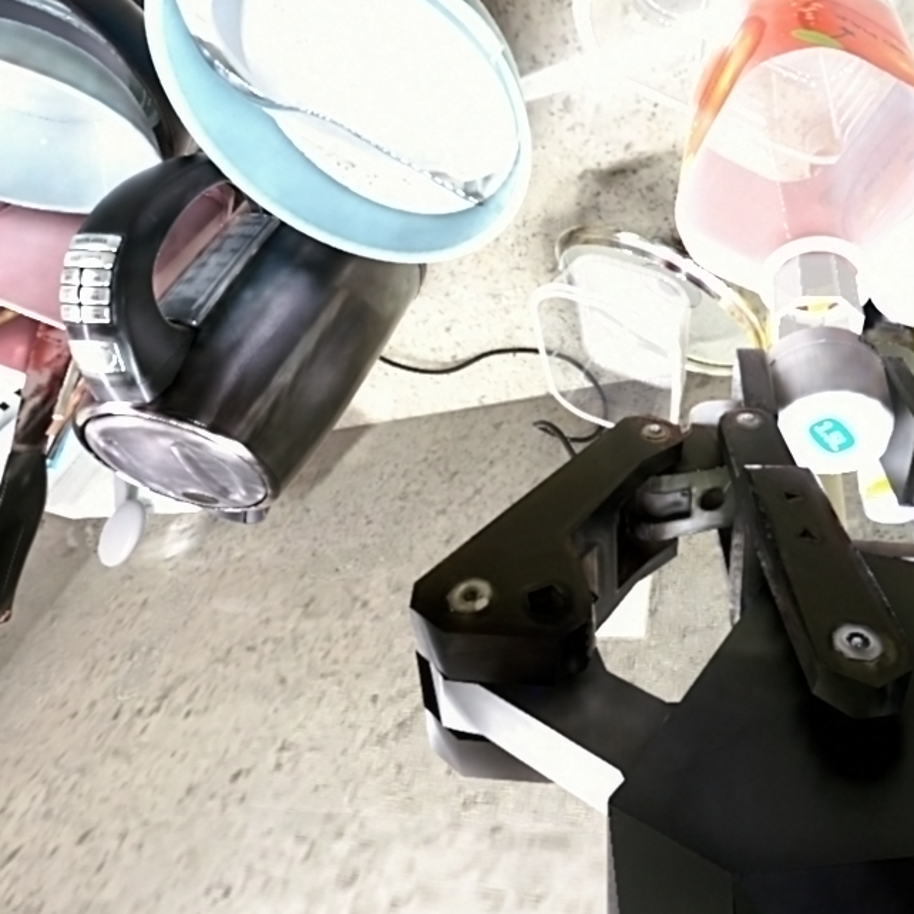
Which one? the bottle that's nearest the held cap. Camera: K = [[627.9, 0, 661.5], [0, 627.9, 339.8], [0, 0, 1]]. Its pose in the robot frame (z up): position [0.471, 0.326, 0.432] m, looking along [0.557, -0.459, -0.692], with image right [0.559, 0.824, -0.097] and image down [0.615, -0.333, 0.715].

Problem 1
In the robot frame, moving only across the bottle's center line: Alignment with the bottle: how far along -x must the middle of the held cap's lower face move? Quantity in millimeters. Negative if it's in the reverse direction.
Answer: 1.7

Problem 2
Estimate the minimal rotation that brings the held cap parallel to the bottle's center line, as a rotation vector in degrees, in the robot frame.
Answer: [4, 4, 0]

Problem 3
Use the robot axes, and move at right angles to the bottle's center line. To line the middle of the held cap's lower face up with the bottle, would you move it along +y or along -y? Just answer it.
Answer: +y

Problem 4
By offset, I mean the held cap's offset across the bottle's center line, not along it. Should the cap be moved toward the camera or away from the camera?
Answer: toward the camera

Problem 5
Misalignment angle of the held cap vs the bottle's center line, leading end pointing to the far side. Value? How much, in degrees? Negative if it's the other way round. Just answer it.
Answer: 5

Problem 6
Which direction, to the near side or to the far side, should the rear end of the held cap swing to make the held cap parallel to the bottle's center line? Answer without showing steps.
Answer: far side

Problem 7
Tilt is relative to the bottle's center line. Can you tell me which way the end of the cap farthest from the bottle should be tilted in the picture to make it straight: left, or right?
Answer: Left

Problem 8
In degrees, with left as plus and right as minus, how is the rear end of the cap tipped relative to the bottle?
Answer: -3°

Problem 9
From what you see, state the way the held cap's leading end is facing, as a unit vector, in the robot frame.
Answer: [0.07, -0.08, -0.99]
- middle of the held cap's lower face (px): [820, 371]
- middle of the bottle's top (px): [816, 329]
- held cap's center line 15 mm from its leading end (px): [827, 413]
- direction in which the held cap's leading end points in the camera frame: [0.07, -0.65, 0.76]
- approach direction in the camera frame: [0.10, -0.71, 0.69]
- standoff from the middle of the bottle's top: 14.0 mm
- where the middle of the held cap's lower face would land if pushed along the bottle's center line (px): [816, 333]
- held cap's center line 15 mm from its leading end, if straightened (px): [825, 417]
